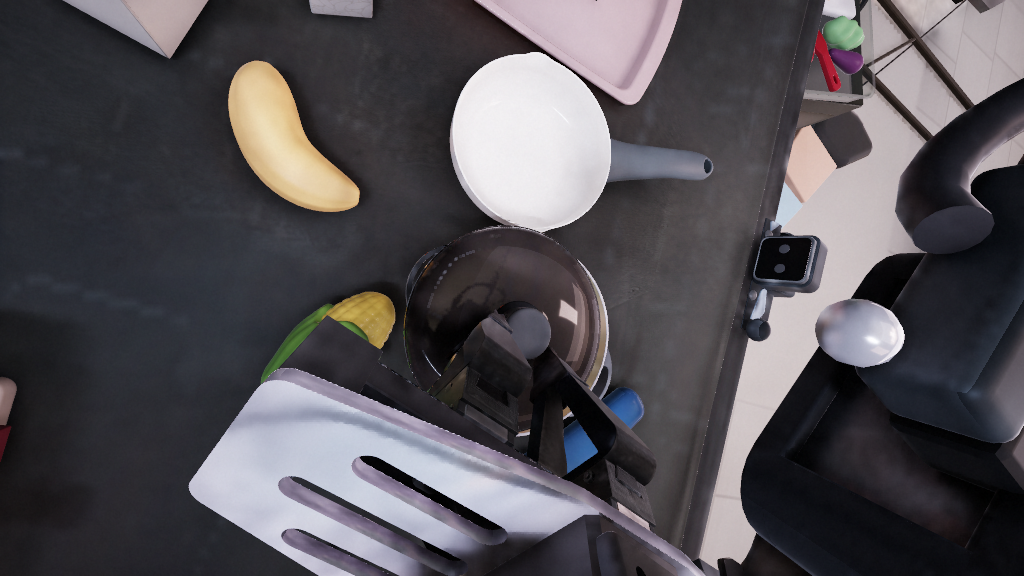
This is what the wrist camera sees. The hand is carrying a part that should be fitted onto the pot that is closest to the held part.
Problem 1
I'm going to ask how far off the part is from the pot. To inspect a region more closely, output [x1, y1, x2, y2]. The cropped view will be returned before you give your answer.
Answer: [260, 90, 690, 520]
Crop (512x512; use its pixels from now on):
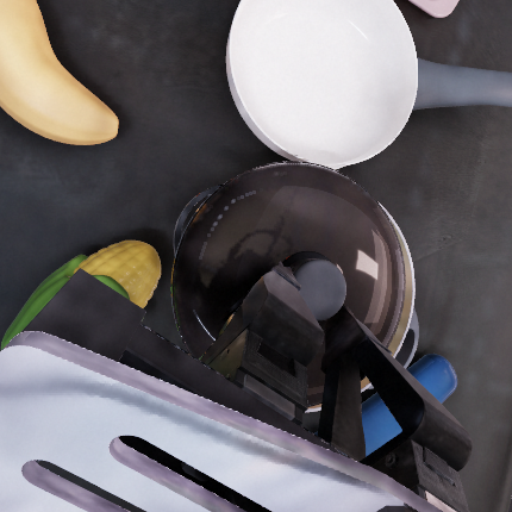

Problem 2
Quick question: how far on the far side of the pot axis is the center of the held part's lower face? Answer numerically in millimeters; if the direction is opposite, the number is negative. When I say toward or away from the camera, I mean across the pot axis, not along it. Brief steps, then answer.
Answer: Leading end at [295, 283], pot at [314, 294]
Gap along the axis ≈ 3.6 mm
Pushed straight on, it lands at [292, 282]
Its miss has a component of 24.1 px toward the camera
Scale that way ≈ 1.9 px/mm
Offset = 24.1 / 1.9 = 12.7 mm
So: -12.7

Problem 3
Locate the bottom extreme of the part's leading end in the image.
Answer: [256, 402]

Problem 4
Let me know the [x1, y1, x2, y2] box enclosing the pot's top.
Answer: [193, 175, 415, 412]

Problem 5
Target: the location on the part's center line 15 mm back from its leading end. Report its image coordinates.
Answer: [306, 285]

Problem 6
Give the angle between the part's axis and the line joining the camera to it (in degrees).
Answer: 20

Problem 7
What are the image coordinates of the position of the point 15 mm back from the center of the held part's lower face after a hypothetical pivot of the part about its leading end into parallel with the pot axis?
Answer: [306, 286]
